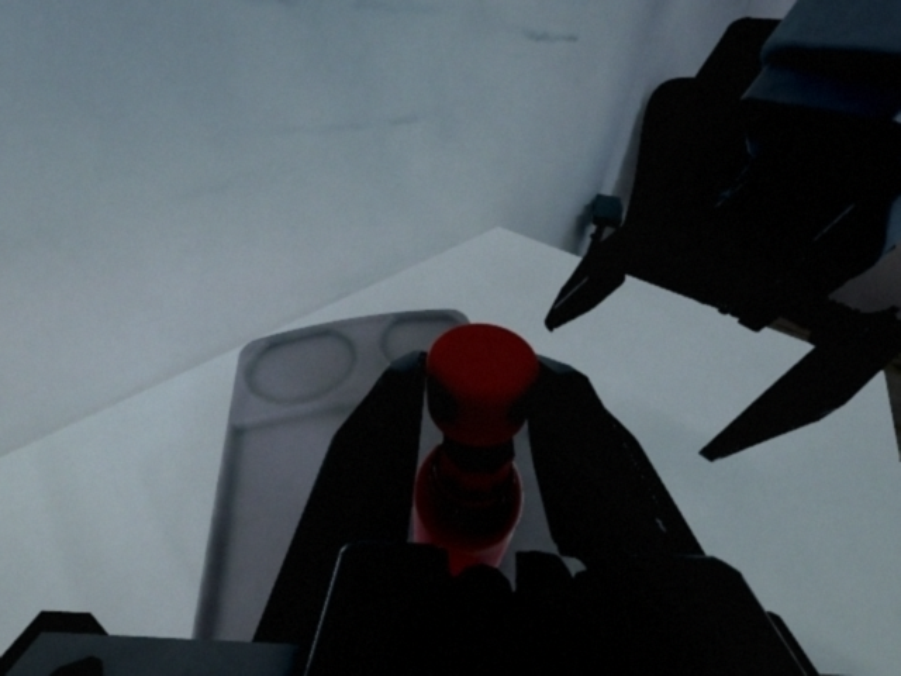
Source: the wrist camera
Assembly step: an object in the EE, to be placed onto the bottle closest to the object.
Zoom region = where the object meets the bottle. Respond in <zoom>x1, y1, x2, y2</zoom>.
<zoom>380, 310, 580, 510</zoom>
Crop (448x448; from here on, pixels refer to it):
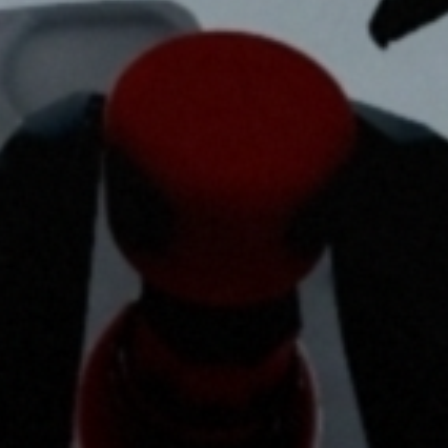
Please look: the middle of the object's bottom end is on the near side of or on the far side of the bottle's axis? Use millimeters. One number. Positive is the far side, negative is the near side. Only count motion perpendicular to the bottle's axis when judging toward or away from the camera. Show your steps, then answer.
Bottom at (217, 207), bottle at (220, 288)
Gap along the axis ≈ 16.0 mm
Pushed straight on, it lands at (206, 274)
Its miss has a component of 11.2 px to the far side
Scale that way ≈ 5.76 px/mm
Offset = 11.2 / 5.76 = 1.9 mm
Answer: 1.9
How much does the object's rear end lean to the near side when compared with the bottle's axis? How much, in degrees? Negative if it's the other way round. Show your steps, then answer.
If it were straight, the object would be seen about 39° from end-on
It's seen about 38° from end-on
Its rear end leans 39 - 38 = 1° to the near side, so its bottom points to the far side
Answer: 1
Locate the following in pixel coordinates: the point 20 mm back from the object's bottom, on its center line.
(232, 102)
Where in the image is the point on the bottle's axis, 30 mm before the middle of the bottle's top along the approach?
(247, 150)
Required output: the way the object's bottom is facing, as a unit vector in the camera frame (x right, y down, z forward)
[-0.04, 0.75, 0.66]
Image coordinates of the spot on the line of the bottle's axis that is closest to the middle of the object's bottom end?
(233, 221)
